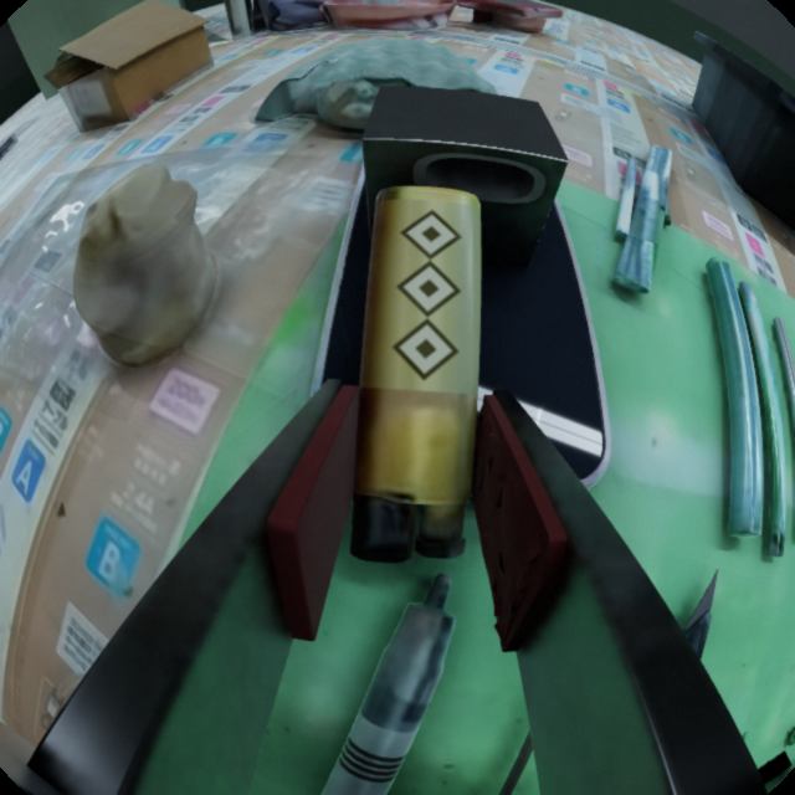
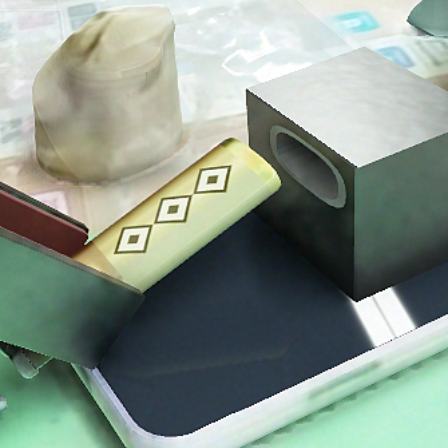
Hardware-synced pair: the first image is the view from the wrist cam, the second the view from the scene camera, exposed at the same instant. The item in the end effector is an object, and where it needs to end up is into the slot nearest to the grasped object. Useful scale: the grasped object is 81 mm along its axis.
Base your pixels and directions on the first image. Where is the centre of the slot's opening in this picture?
(480, 178)

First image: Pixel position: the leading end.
(428, 195)

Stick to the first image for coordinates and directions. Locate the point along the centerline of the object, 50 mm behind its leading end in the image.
(417, 411)

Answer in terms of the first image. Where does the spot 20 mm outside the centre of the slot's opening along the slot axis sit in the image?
(487, 230)

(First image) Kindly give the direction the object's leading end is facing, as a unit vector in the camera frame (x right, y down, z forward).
[0.06, -1.00, 0.05]

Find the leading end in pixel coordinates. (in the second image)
(256, 159)

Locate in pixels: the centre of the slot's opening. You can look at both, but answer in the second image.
(305, 165)

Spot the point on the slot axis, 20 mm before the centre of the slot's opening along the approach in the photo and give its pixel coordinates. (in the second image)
(236, 192)

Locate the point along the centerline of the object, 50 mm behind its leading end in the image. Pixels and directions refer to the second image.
(101, 277)

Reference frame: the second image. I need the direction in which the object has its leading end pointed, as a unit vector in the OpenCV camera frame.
[0.80, -0.60, 0.08]

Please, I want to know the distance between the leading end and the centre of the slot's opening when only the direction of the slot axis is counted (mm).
6.7 mm

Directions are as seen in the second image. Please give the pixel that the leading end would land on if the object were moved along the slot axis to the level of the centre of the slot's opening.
(278, 151)

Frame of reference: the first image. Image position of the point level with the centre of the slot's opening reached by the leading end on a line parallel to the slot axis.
(429, 180)

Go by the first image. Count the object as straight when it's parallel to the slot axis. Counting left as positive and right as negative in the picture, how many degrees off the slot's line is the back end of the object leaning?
2°

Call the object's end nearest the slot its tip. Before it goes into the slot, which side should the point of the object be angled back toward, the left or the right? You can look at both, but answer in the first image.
It should be angled back toward the left.

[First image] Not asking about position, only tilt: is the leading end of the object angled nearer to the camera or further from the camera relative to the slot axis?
nearer

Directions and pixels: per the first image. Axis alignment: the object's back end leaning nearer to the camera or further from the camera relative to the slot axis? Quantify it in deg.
further, 19°
